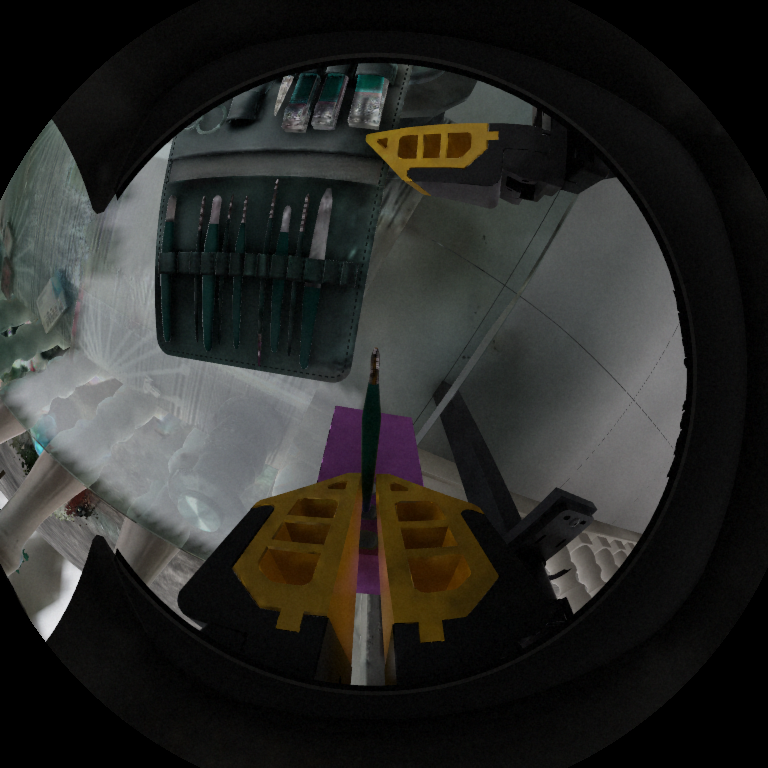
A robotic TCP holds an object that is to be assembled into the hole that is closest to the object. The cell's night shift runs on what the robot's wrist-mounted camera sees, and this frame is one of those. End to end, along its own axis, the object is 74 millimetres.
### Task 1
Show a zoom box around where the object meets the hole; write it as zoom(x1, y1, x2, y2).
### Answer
zoom(310, 440, 420, 550)
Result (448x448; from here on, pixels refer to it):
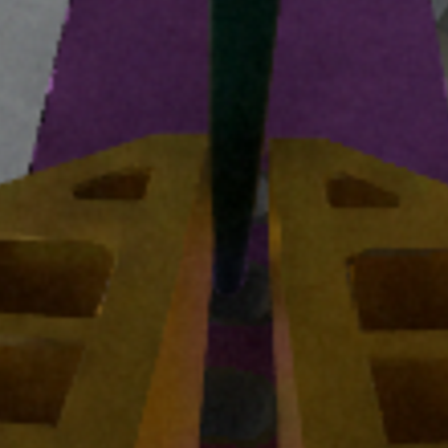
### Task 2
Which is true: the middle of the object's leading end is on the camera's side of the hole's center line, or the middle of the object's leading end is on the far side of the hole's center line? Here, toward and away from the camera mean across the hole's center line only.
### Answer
Camera's side
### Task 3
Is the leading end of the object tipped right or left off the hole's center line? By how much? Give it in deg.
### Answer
Right, 4.5°
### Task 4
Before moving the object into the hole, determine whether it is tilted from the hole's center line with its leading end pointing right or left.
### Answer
Right
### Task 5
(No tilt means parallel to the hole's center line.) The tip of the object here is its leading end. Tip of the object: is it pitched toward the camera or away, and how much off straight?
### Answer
Away, 14.2°
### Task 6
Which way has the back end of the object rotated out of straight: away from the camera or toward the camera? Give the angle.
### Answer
Toward the camera, 14.2°
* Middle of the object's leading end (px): (227, 290)
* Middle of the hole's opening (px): (227, 290)
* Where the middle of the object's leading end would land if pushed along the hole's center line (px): (224, 304)
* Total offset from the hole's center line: 2 mm
